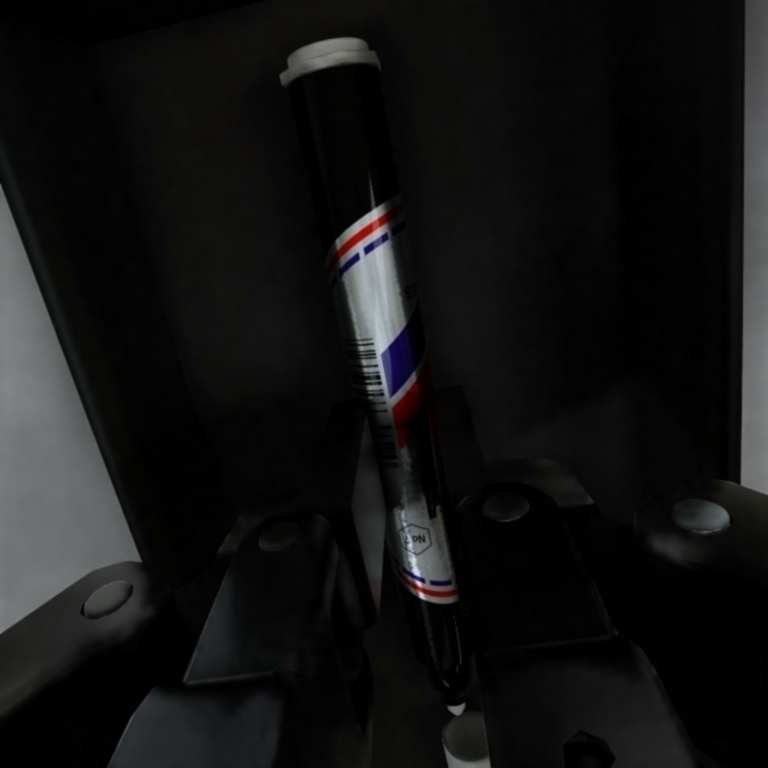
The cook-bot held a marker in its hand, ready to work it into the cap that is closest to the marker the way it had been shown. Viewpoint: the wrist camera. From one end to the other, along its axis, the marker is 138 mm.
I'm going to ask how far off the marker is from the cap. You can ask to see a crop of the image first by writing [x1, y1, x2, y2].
[370, 588, 550, 768]
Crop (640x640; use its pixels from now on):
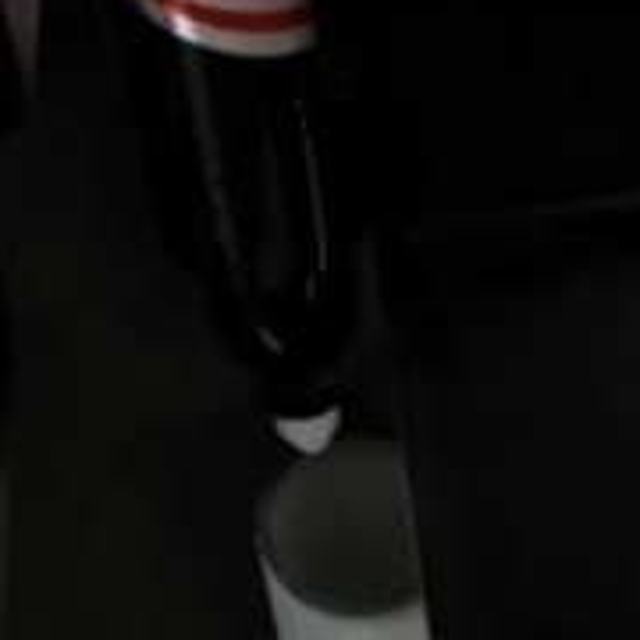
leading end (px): (312, 444)
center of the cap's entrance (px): (356, 516)
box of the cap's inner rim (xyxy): [270, 439, 443, 600]
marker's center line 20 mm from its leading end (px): (265, 206)
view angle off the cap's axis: 39°
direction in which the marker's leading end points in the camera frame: [0.19, 0.93, 0.31]
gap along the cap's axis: 7.1 mm
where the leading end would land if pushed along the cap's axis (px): (328, 524)
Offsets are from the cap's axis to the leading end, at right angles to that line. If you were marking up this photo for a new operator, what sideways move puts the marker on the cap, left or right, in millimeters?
Right, 1.9 mm
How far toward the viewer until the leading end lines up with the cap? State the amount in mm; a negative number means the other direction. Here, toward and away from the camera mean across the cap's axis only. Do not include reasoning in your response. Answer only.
-0.2
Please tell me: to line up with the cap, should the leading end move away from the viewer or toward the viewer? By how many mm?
0.2 mm away
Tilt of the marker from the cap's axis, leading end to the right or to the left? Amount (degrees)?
0°
